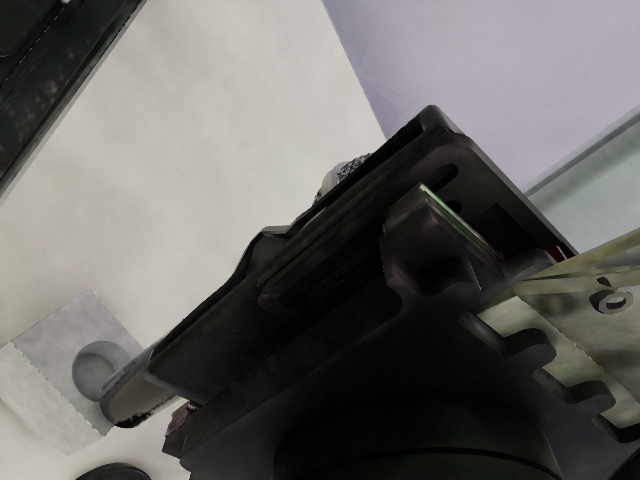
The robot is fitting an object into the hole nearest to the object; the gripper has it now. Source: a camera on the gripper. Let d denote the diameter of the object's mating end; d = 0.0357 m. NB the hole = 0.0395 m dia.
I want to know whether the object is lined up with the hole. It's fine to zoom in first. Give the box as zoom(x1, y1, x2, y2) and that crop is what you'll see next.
zoom(20, 240, 260, 480)
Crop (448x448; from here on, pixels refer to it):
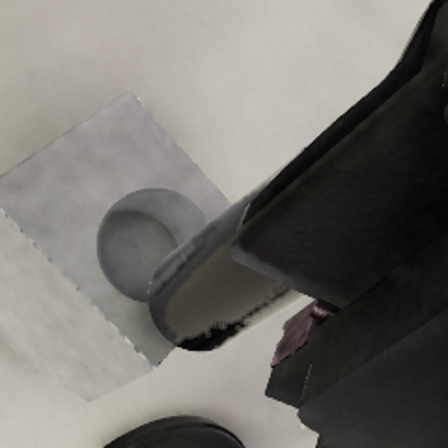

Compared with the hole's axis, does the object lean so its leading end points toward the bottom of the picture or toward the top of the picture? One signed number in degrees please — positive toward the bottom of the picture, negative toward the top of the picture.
3

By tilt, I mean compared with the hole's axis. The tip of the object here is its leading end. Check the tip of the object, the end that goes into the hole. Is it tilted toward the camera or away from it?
Away from it

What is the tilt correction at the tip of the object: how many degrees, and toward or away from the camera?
3° toward the camera

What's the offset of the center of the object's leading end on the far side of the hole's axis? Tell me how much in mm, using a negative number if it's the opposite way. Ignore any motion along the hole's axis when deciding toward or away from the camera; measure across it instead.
1

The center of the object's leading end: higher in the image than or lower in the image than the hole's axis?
lower
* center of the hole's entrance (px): (158, 244)
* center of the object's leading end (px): (200, 297)
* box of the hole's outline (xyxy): [96, 187, 213, 304]
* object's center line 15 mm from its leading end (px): (220, 283)
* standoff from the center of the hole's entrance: 5 mm
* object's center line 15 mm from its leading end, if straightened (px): (224, 284)
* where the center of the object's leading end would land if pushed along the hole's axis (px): (193, 301)
